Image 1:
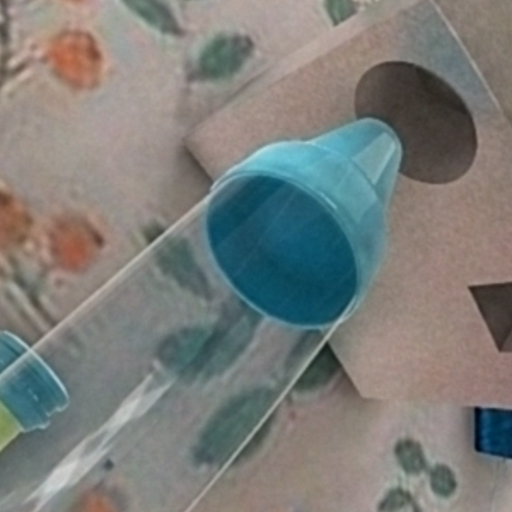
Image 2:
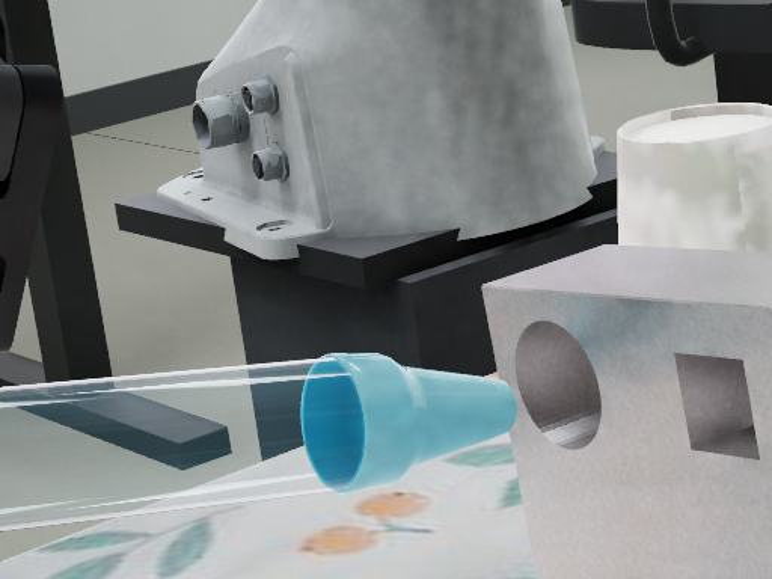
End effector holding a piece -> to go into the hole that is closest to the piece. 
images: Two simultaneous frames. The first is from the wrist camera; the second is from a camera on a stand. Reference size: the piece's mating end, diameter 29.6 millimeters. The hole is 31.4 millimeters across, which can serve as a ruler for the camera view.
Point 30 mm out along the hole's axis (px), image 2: [455, 422]
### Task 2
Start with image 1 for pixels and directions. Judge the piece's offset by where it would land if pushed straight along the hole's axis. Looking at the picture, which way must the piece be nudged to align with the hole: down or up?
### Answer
Down
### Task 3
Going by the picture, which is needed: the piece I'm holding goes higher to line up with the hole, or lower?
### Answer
lower
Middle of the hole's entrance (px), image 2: [557, 385]
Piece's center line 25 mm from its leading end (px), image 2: [412, 415]
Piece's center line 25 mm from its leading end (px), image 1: [329, 197]
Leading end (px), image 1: [376, 144]
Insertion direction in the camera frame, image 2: [0.81, -0.26, 0.53]
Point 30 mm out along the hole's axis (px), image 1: [352, 198]
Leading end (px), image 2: [505, 406]
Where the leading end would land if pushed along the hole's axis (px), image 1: [401, 114]
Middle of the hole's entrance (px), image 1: [413, 124]
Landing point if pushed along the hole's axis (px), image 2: [549, 389]
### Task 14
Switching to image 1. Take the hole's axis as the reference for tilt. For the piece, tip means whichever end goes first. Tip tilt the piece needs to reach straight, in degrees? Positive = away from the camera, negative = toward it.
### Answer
-12°
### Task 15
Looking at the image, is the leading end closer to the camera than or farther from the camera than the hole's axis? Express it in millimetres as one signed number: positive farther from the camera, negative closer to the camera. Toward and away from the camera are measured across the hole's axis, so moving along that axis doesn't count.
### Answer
0.1
